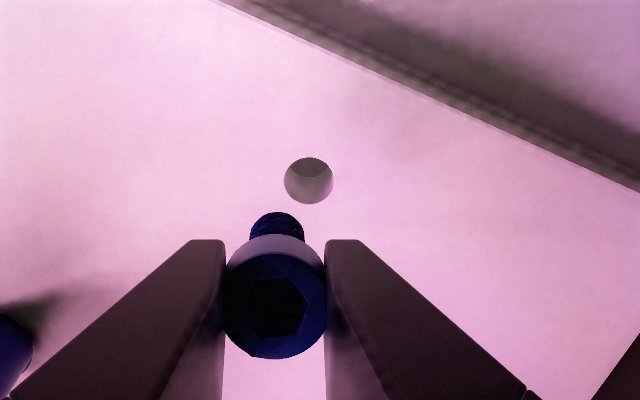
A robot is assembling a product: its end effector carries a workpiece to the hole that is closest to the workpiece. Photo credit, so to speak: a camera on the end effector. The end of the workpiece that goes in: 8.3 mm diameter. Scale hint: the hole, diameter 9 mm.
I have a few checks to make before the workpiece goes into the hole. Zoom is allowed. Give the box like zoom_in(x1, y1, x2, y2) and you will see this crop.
zoom_in(110, 60, 450, 400)
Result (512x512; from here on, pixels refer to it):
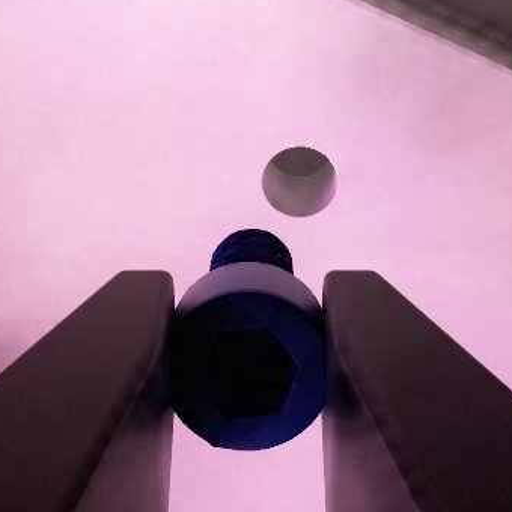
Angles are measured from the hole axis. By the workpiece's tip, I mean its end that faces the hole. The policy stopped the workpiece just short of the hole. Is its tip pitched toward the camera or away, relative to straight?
Its tip is pitched away from the camera.
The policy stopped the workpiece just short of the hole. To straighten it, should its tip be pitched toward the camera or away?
Its tip should be pitched toward the camera.
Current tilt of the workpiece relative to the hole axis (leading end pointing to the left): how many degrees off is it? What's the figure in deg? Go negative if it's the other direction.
+0.7
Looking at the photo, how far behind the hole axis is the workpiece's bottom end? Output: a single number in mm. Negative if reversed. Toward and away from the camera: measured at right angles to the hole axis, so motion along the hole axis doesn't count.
+0.4
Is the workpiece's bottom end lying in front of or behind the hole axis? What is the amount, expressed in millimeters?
behind, 0.4 mm
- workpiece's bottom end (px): (251,266)
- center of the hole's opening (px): (300,182)
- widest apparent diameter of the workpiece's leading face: 83 px
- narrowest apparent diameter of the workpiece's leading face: 79 px
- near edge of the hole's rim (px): (301,147)
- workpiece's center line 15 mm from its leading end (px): (248,313)
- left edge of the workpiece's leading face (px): (210,265)
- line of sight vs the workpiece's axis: 15.8 degrees
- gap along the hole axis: 23.5 mm
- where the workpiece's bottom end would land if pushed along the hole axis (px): (259,183)
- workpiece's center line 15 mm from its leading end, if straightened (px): (245,340)
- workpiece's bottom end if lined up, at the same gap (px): (301,264)
